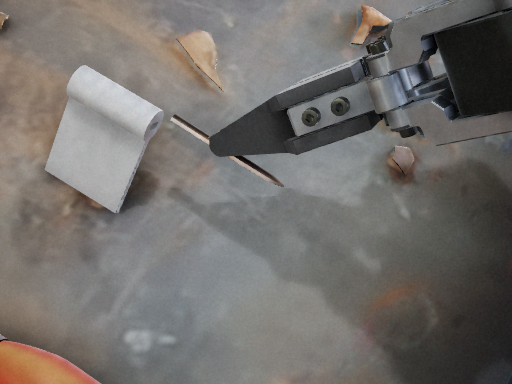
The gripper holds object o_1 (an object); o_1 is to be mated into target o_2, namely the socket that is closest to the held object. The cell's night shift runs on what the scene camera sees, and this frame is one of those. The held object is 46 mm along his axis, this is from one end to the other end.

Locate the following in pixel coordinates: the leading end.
[172, 116]

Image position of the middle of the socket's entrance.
[153, 126]

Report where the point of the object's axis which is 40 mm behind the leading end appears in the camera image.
[268, 177]

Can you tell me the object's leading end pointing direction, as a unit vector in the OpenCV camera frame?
[-0.84, -0.53, 0.15]

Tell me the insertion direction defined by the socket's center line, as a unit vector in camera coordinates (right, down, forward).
[-0.85, -0.50, 0.16]

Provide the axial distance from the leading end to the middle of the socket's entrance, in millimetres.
4.3 mm

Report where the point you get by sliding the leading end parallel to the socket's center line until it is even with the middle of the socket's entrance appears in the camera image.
[162, 111]

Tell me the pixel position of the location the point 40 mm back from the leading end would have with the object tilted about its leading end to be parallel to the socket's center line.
[270, 174]

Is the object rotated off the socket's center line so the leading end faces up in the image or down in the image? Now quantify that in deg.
Up, 2°

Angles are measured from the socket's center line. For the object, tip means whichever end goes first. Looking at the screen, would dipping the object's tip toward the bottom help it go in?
Yes

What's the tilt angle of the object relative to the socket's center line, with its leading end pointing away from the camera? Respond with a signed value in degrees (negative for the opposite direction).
0

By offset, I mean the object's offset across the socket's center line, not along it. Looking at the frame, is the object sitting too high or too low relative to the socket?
Too high

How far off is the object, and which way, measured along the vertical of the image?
6.1 mm toward the top
